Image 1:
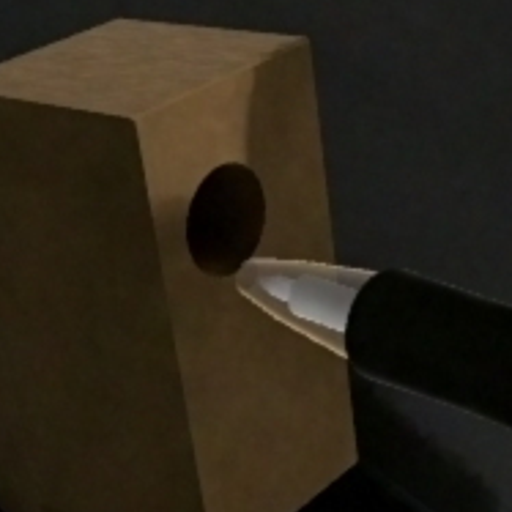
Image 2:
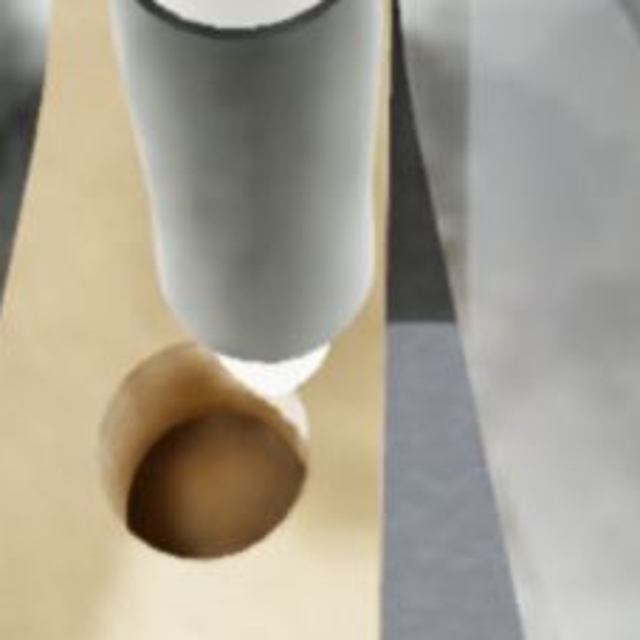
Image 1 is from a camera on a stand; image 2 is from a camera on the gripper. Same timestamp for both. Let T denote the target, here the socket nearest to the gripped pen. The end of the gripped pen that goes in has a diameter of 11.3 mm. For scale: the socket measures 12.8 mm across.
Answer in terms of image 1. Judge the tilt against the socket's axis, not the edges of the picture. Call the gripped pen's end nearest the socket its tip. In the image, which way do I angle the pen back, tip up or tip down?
Tip down
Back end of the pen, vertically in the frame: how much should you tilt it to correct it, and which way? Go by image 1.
4°, up
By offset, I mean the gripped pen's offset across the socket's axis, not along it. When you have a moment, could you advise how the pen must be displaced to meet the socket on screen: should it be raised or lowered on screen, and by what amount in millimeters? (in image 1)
Raised, 5.4 mm
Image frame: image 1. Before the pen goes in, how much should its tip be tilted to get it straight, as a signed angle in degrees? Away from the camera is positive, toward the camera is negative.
+2°
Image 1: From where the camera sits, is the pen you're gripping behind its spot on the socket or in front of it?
In front
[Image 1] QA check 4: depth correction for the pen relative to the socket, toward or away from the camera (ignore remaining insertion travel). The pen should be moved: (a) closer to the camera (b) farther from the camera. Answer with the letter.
b
